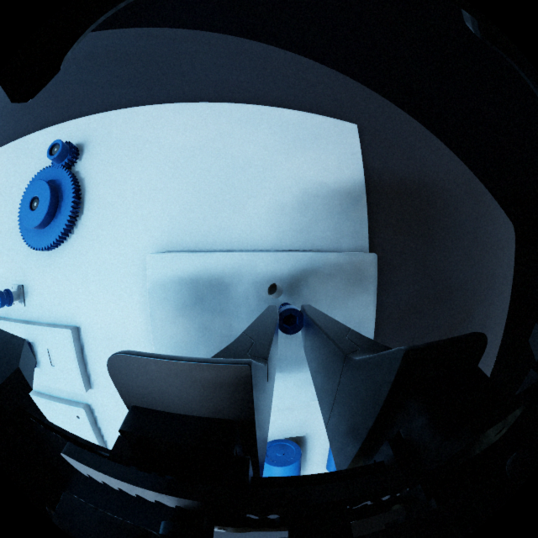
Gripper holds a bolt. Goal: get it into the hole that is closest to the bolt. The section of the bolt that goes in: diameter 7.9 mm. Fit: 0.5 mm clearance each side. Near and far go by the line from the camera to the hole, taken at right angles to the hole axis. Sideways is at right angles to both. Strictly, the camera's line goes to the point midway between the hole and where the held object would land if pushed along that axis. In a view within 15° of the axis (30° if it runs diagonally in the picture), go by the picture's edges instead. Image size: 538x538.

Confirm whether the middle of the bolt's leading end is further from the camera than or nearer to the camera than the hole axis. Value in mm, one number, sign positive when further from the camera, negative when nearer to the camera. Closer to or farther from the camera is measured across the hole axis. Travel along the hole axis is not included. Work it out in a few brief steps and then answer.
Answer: Leading end at (285, 309), hole at (275, 290)
Gap along the axis ≈ 9.2 mm
Pushed straight in, it lands at (281, 306)
Its miss has a component of 13.0 px further from the camera
Scale that way ≈ 1.61 px/mm
Offset = 13.0 / 1.61 = 8.1 mm
So: 8.1

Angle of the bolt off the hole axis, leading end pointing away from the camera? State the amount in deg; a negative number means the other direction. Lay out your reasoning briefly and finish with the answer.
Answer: Leading end at (285, 309)
20 mm back along its center line: (289, 317)
If it were straight, that would be at (297, 317)
The difference has a component of 7.2 px nearer to the camera
At about 1.93 px/mm, that's 7.2 / 1.93 = 3.7 mm
Its back end leans asin(3.7 / 20) = 11° that way, so its leading end points further from the camera
So: 11
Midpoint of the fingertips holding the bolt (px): (286, 315)
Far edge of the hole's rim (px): (281, 294)
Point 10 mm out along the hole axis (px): (280, 293)
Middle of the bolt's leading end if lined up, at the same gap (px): (279, 292)
